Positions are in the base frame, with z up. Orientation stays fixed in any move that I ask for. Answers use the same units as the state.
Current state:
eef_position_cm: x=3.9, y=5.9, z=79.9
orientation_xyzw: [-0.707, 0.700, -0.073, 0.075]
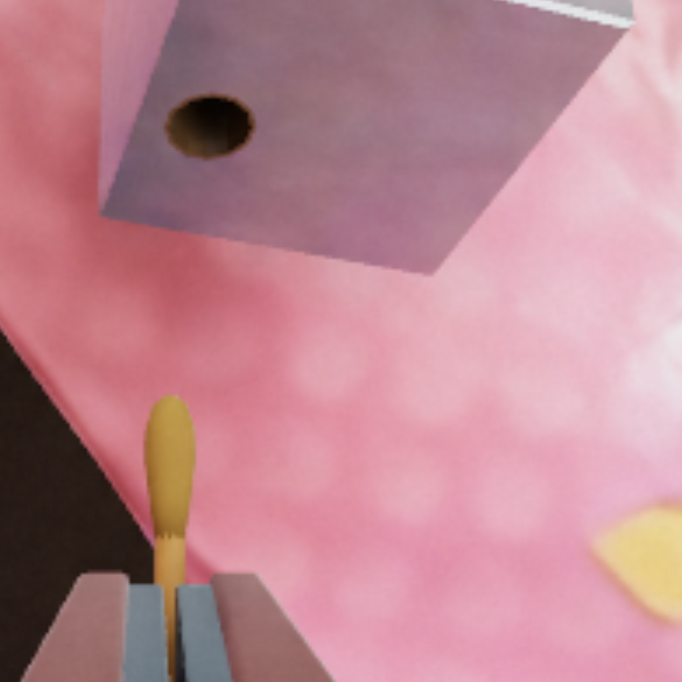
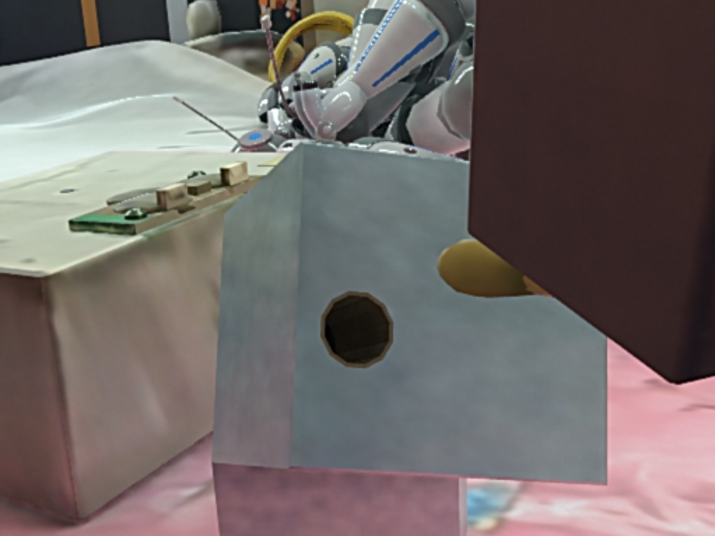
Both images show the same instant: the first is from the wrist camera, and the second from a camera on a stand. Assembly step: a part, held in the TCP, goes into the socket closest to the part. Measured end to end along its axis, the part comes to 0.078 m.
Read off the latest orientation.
[-0.707, 0.700, -0.073, 0.075]

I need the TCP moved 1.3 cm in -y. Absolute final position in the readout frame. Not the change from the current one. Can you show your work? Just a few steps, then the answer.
Now at x=3.9, y=5.9, z=79.9
Move by x=0.0, y=-1.3, z=0.0
x: 3.9 + 0.0 = 3.9
y: 5.9 - 1.3 = 4.6
z: 79.9 + 0.0 = 79.9
So: x=3.9, y=4.6, z=79.9
